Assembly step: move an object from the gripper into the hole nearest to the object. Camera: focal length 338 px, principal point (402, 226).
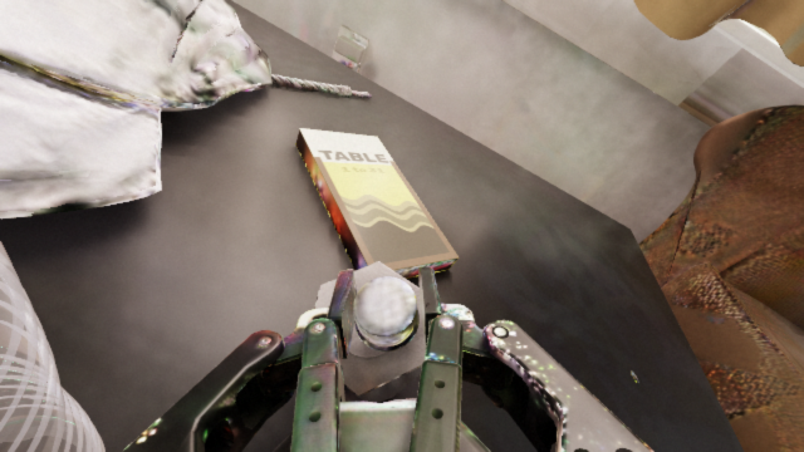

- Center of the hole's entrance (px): (369, 321)
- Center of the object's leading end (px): (387, 319)
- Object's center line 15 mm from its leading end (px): (385, 307)
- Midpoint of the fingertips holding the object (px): (388, 284)
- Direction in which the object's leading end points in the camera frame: [0.03, 0.61, 0.79]
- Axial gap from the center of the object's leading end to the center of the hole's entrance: 9.1 mm
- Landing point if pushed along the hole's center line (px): (388, 324)
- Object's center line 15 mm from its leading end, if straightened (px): (385, 310)
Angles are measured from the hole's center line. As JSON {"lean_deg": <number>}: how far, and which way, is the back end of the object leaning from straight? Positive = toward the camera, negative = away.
{"lean_deg": -6}
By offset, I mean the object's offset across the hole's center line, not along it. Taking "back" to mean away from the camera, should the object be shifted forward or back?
back
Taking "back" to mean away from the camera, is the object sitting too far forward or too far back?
too far forward
